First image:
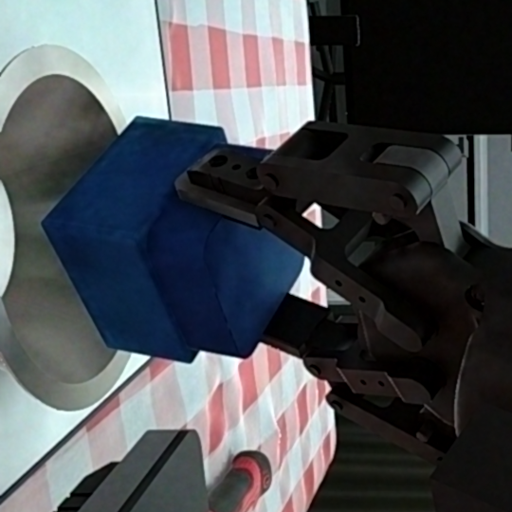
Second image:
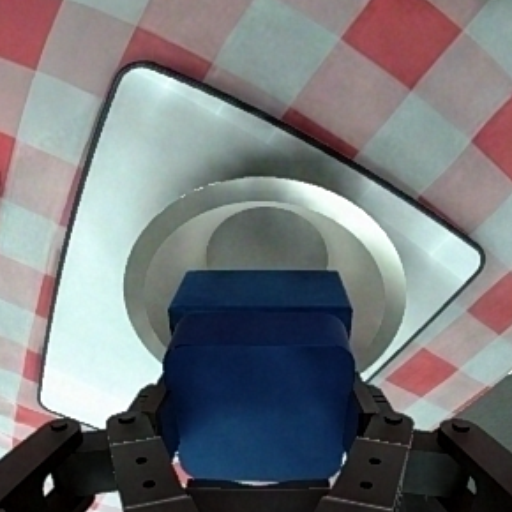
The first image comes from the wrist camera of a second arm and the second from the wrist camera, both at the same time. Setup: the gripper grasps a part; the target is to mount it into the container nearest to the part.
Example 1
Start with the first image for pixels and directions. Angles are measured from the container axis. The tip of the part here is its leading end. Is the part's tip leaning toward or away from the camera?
It's leaning away from the camera.

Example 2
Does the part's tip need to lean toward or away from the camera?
It needs to lean toward the camera.

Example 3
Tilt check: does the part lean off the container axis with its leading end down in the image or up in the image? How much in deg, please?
up, 8°

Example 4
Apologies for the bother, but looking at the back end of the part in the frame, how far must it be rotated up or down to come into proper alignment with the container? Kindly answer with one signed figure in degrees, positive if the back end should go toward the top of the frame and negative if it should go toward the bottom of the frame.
+8°
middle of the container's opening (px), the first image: [76, 232]
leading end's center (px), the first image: [120, 232]
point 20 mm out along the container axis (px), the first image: [128, 232]
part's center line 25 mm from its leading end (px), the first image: [179, 242]
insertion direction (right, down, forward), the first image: [-1.00, 0.00, 0.04]
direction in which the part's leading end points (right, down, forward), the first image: [-0.96, -0.17, 0.22]
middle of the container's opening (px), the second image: [263, 312]
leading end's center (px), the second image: [262, 336]
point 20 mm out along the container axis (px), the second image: [261, 341]
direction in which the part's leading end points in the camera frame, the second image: [-0.01, -0.51, 0.86]
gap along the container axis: 17.2 mm
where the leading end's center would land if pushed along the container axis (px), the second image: [264, 311]
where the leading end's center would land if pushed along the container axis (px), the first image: [76, 232]
